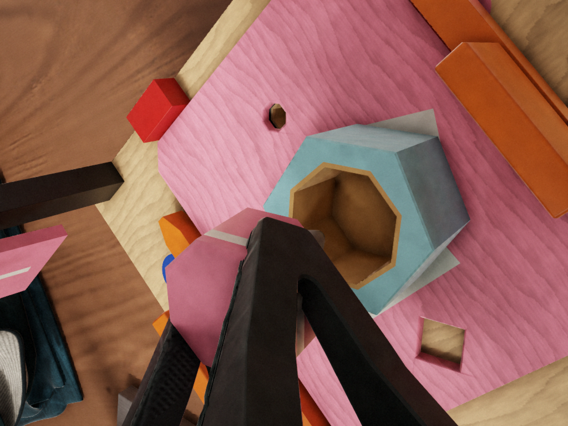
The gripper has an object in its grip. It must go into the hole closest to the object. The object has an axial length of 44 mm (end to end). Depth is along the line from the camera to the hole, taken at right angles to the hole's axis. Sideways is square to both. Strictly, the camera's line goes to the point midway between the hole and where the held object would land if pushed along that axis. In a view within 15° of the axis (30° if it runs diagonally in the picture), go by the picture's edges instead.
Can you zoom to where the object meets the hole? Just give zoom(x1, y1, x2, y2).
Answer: zoom(160, 120, 430, 390)
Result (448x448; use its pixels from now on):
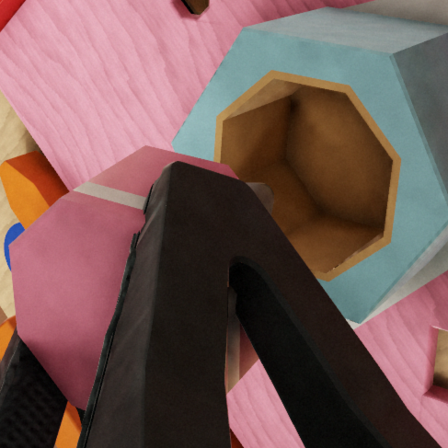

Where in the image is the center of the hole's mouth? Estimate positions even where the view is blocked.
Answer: (300, 176)

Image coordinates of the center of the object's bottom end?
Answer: (263, 194)

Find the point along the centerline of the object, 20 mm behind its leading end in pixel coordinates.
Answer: (200, 246)

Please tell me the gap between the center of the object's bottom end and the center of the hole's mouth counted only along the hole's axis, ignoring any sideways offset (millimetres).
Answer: 14.7

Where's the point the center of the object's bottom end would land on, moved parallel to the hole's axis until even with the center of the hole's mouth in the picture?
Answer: (305, 171)

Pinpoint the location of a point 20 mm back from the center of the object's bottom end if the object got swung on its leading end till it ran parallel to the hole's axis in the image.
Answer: (195, 230)

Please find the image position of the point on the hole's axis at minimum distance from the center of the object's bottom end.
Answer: (258, 199)

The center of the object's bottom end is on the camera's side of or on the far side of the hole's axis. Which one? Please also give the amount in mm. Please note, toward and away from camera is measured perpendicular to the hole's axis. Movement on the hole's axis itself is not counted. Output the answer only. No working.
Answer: 1.5 mm to the camera's side

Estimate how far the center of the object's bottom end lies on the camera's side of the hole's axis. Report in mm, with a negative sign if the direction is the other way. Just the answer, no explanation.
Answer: 1.5

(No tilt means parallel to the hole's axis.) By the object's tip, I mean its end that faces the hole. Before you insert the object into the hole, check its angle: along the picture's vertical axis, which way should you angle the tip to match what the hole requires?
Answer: Down

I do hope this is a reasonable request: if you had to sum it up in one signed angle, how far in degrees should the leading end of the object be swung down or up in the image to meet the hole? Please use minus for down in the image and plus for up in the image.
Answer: -6.9°
